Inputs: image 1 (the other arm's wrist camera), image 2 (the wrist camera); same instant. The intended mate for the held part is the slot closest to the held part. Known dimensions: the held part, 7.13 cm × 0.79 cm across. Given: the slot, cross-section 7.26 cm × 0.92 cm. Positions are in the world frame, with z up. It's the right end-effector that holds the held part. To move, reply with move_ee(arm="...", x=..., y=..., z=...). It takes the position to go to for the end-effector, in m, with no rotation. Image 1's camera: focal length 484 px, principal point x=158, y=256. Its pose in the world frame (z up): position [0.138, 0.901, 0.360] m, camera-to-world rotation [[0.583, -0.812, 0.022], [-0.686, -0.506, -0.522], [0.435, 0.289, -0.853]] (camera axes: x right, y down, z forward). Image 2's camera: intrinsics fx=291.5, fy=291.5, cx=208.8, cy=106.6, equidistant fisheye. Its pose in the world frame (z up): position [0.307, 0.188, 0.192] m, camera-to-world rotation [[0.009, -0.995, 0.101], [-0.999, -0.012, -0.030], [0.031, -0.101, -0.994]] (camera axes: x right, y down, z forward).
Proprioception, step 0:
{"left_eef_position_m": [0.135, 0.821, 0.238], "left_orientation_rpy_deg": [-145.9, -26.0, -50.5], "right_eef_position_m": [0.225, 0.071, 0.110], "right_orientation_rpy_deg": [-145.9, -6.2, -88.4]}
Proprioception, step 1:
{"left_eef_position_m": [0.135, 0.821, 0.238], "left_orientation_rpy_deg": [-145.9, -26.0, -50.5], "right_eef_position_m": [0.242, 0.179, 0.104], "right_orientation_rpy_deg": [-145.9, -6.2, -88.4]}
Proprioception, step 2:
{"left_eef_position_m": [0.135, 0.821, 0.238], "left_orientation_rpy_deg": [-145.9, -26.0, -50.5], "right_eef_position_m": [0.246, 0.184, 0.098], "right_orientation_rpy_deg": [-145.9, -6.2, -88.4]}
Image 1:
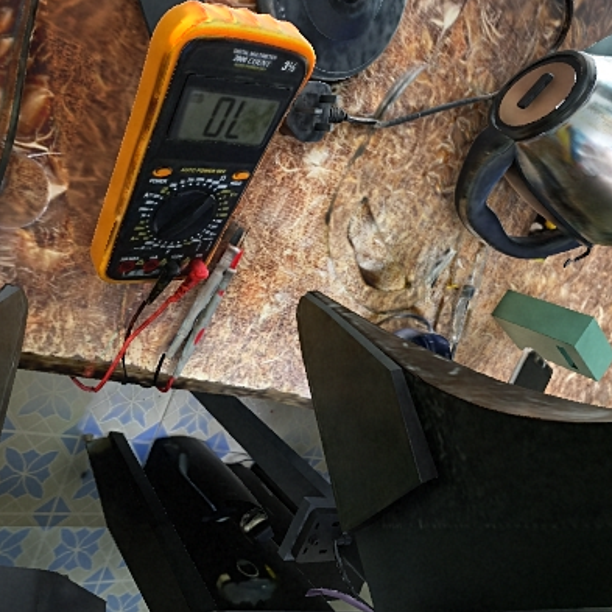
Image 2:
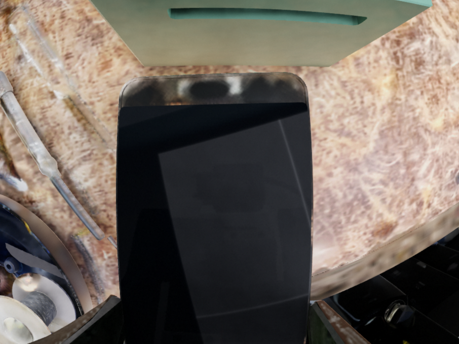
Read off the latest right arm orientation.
[-145.9, -6.2, -88.4]

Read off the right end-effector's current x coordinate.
0.246 m

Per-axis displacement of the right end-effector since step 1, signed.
[0.004, 0.005, -0.006]
